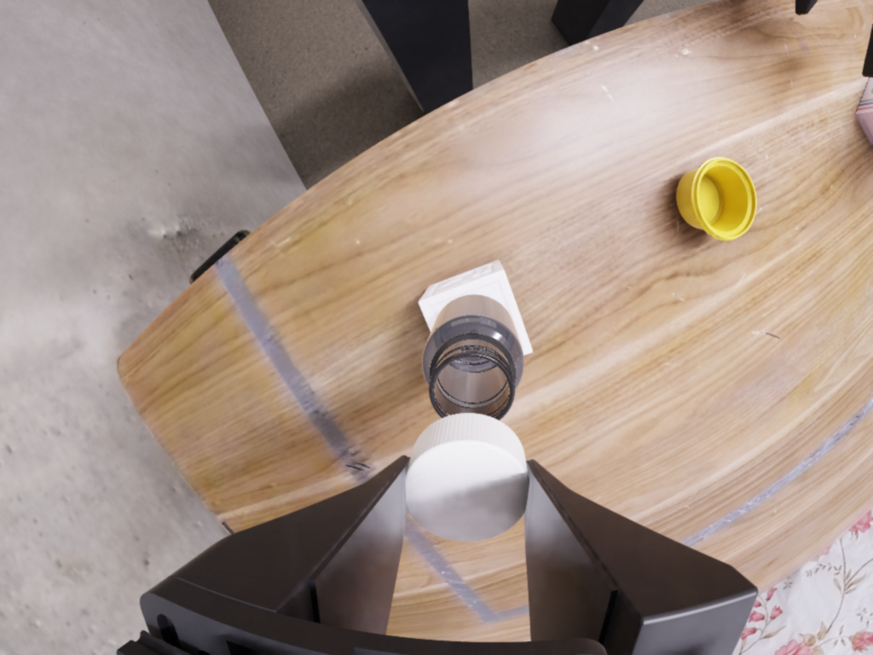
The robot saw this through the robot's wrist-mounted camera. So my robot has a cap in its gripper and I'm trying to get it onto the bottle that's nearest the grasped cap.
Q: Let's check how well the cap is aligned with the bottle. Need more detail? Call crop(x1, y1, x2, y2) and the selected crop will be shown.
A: crop(290, 280, 540, 530)
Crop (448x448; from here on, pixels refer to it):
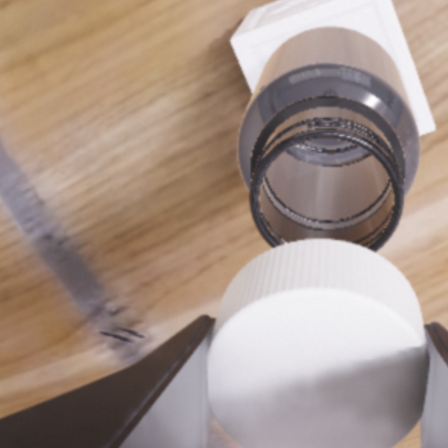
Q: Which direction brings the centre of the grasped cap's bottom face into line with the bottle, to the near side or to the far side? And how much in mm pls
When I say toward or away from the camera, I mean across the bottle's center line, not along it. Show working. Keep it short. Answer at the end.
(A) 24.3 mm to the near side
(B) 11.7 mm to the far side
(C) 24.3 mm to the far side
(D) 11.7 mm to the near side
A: Leading end at (319, 329), bottle at (326, 203)
Gap along the axis ≈ 29.4 mm
Pushed straight on, it lands at (323, 251)
Its miss has a component of 47.6 px to the far side
Scale that way ≈ 4.08 px/mm
Offset = 47.6 / 4.08 = 11.7 mm
=> D
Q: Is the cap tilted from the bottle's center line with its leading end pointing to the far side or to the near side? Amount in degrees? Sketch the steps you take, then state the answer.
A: If it were straight, the cap would be seen about 36° from end-on
It's seen about 32° from end-on
Its back end leans 36 - 32 = 4° to the near side, so its leading end points to the far side
=> 4 degrees to the far side
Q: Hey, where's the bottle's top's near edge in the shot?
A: (329, 129)
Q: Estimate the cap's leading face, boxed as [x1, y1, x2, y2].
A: [218, 238, 421, 408]
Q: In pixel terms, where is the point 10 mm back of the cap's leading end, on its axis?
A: (318, 360)
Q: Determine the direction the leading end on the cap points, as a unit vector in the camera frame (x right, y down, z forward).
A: [0.10, -0.20, 0.97]
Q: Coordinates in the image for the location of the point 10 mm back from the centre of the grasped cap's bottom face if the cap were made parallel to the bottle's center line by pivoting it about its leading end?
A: (317, 363)
